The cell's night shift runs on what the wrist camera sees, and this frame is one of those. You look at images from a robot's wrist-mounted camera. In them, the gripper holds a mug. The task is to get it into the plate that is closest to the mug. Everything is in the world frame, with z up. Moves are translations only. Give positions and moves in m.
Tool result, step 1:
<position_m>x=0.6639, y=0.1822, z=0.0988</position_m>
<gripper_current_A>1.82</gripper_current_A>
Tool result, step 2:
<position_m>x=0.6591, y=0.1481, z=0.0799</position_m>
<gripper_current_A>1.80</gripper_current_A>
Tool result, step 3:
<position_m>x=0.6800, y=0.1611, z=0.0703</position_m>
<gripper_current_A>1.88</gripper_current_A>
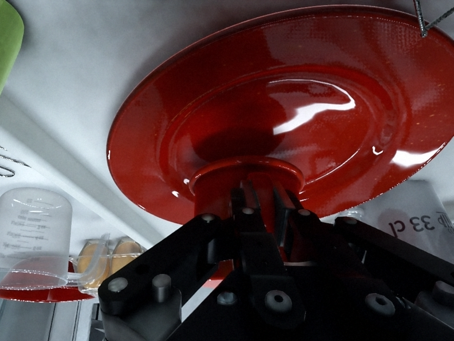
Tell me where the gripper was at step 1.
x=0.6639, y=0.1822, z=0.0988
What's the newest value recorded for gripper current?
1.88 A
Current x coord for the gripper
0.6800 m
